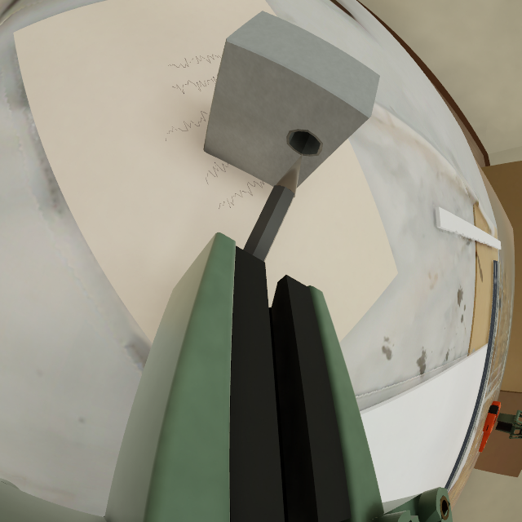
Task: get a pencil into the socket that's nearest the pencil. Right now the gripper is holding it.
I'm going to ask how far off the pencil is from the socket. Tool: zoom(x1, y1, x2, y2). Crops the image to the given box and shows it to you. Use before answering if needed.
zoom(230, 110, 350, 230)
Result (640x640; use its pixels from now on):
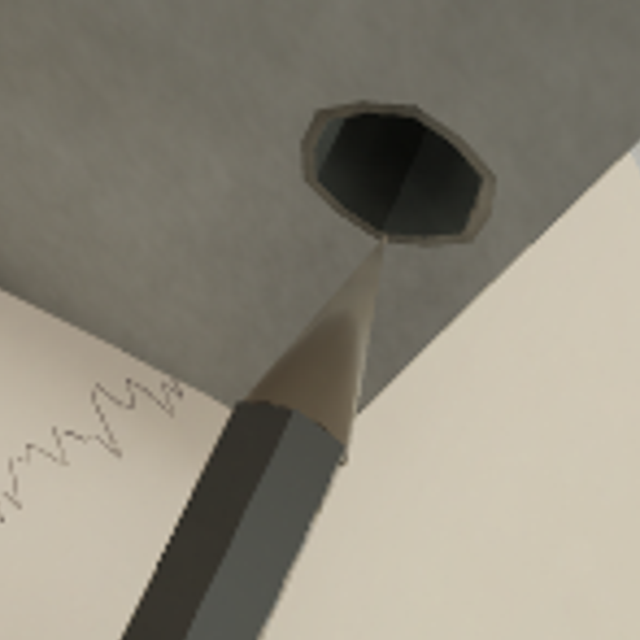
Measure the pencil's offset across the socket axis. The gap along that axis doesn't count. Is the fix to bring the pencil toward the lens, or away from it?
Toward the lens, 2 mm.
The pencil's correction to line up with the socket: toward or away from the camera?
Toward
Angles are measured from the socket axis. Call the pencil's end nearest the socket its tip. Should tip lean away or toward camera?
away
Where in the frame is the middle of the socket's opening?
(396,177)
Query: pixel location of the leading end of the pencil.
(387,233)
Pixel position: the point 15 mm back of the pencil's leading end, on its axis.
(288,438)
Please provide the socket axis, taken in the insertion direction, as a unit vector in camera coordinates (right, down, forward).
[0.38, -0.89, 0.25]
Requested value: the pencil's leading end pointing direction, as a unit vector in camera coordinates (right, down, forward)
[0.41, -0.89, 0.18]
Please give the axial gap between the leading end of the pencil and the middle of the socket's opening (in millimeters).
3
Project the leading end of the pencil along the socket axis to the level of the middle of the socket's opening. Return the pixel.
(402,199)
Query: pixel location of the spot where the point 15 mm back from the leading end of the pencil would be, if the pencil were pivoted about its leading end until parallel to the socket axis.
(299,431)
